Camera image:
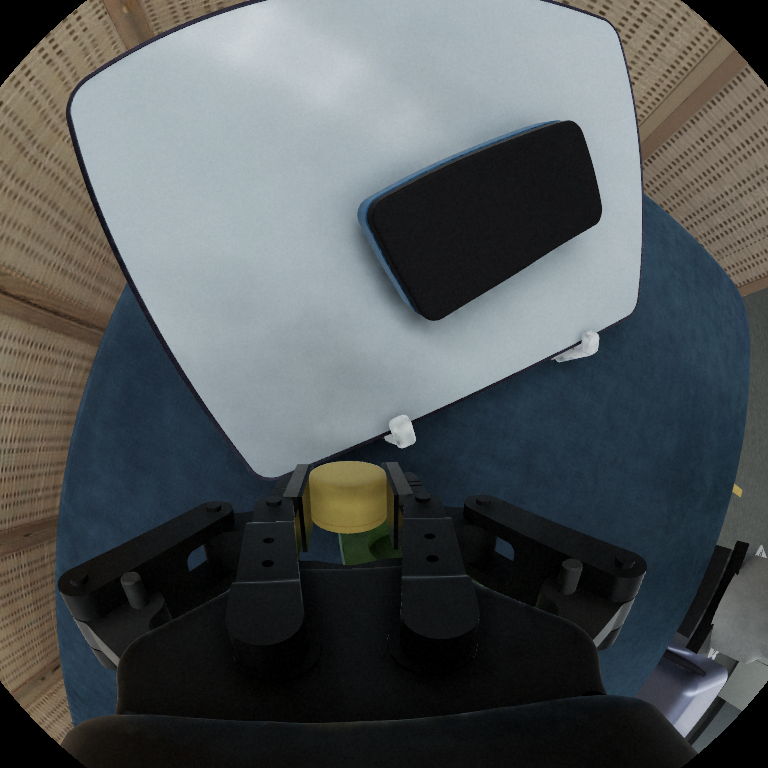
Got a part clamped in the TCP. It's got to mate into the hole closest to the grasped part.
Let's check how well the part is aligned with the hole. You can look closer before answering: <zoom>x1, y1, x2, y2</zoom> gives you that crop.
<zoom>180, 420, 440, 680</zoom>
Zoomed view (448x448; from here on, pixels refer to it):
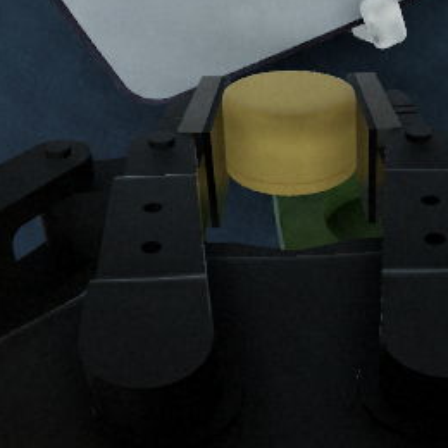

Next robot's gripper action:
Tilt the part's tail end 14 degrees towards the camera, pivoting on its leading end. Move the part 23.5 mm right and 9.3 mm away from the camera. Then push it straight in.
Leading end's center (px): (291, 163)
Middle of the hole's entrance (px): (384, 208)
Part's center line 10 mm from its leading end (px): (289, 125)
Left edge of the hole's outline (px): (322, 208)
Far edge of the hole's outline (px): (381, 168)
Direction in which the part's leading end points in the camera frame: [0.00, 0.99, 0.10]
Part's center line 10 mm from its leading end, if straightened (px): (289, 130)
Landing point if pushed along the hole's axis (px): (295, 232)
